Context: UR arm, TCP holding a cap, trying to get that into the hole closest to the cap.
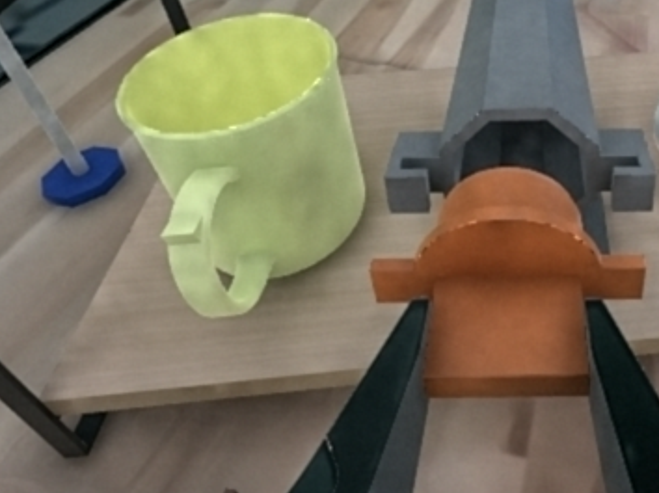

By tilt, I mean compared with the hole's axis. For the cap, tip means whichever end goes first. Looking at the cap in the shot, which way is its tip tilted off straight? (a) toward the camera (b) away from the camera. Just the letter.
a

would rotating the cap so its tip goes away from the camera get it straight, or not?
yes

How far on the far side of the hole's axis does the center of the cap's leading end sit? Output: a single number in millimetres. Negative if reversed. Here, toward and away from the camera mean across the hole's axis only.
-2.6

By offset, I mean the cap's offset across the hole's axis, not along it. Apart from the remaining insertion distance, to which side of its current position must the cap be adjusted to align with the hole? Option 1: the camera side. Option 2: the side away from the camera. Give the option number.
2
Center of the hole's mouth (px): x=520, y=175
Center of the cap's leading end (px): x=508, y=216
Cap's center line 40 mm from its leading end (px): x=507, y=359
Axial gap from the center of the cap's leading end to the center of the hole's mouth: 20.7 mm
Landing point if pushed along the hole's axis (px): x=510, y=167
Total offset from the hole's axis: 3.9 mm
